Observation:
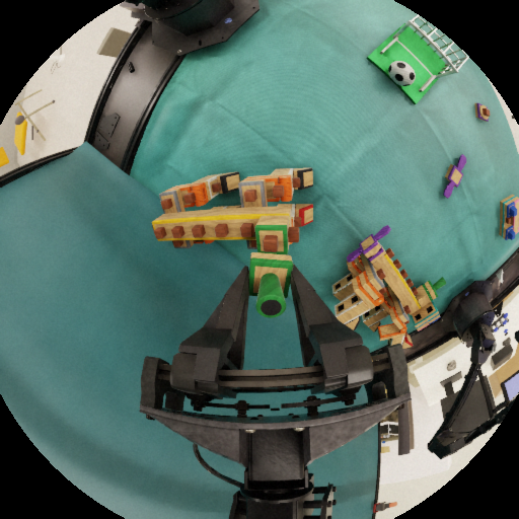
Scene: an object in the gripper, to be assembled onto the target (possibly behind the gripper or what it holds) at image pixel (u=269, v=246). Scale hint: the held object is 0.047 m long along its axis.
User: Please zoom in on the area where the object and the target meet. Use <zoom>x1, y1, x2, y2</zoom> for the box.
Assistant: <zoom>210, 200, 330, 320</zoom>
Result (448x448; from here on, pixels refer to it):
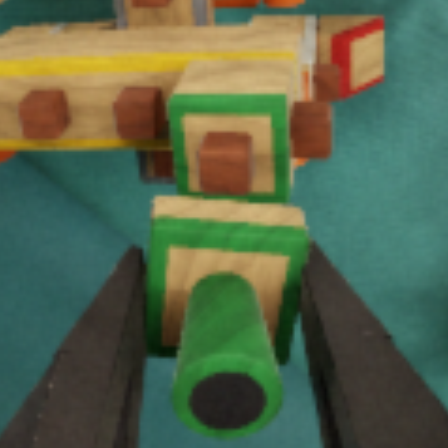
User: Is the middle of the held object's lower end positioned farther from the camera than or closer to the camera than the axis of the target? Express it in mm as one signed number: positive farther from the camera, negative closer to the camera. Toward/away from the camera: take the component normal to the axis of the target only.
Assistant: 1.9
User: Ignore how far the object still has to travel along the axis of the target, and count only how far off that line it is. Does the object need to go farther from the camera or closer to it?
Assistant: Closer to the camera, by 1.9 mm.
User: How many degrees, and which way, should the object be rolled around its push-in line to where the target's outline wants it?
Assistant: 10° counterclockwise.
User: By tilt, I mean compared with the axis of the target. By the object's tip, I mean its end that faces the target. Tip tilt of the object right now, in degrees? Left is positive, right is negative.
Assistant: +8°
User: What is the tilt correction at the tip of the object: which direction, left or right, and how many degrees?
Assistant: Right, 8°
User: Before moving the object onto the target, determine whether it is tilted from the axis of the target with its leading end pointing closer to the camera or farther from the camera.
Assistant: Farther
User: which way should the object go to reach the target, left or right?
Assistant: left
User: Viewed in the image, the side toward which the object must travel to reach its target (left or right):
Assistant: Left
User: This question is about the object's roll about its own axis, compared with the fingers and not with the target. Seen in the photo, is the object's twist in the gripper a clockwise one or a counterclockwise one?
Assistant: It's a clockwise twist.
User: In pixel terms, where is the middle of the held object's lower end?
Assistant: (221, 263)
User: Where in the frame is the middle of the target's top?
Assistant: (222, 175)
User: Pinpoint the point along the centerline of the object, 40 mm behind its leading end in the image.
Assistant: (226, 375)
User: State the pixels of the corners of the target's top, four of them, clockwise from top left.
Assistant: (195, 153), (245, 153), (248, 197), (200, 196)
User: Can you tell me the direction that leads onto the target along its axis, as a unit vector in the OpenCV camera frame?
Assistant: [0.20, -0.55, 0.81]
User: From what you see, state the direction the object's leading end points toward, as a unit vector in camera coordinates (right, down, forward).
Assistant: [0.02, -0.44, 0.90]
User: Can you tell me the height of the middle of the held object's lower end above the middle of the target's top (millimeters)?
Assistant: 32.9 mm
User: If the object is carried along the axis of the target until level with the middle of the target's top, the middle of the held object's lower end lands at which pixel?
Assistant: (241, 187)
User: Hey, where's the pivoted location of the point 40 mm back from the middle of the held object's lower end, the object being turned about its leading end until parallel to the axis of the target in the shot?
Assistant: (184, 395)
